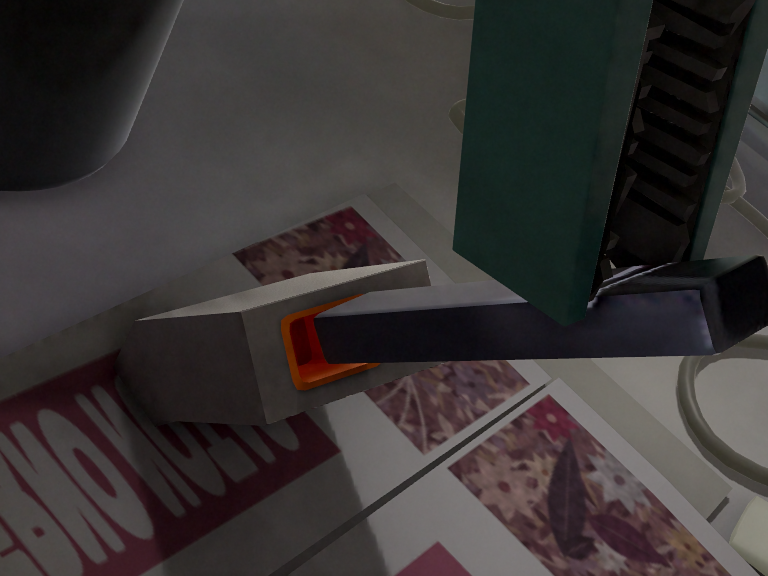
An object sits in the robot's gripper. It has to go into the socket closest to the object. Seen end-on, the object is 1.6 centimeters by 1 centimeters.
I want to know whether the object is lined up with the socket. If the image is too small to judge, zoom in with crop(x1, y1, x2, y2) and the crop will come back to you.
crop(200, 170, 540, 510)
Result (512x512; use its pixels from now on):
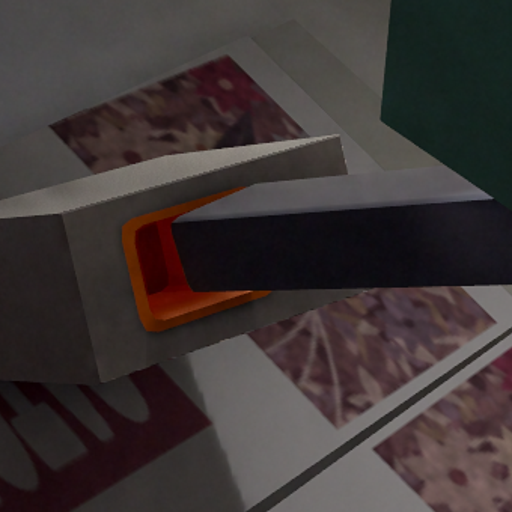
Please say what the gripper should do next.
Roll the object 5° clockwise, as seen from its back end. Move the object 2 mm down in the image and 2 mm towards the camera. Then slide it straight in.
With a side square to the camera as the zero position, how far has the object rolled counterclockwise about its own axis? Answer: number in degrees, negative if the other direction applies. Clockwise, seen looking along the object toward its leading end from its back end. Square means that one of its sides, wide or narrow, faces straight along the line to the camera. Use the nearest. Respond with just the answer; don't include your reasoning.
17
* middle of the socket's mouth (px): (200, 257)
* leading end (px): (224, 237)
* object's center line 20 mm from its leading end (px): (322, 231)
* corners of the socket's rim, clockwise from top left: (131, 228), (246, 194), (267, 286), (153, 324)
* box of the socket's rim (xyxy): [131, 194, 267, 324]
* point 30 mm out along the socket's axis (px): (347, 251)
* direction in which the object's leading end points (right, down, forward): [-0.60, 0.06, 0.80]
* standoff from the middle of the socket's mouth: 3 mm
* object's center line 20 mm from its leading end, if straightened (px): (321, 231)
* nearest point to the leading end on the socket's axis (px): (214, 257)
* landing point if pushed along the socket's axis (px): (211, 238)
